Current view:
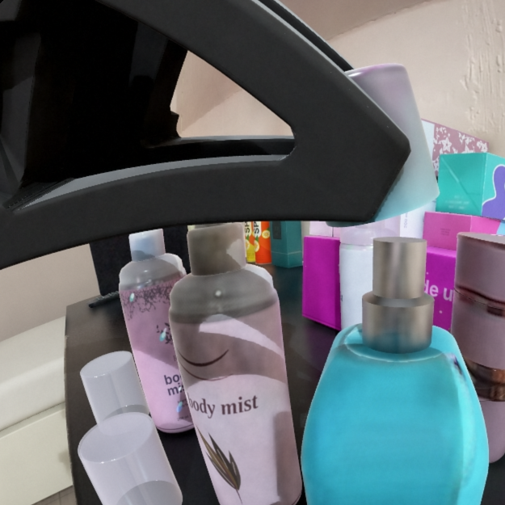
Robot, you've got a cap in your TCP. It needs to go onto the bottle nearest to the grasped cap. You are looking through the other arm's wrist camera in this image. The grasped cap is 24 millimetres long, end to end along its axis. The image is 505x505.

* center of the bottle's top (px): (399,239)
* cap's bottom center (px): (381,204)
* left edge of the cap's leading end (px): (326,220)
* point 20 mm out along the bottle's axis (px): (402,134)
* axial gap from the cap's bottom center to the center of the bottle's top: 7 mm
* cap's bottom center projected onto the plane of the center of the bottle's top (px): (381,239)
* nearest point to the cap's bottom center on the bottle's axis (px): (400,205)

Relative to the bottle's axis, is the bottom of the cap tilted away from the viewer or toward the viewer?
away

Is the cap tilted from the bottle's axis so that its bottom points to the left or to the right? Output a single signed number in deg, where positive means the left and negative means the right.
-16

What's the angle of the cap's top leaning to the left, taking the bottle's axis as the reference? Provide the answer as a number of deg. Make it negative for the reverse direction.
16
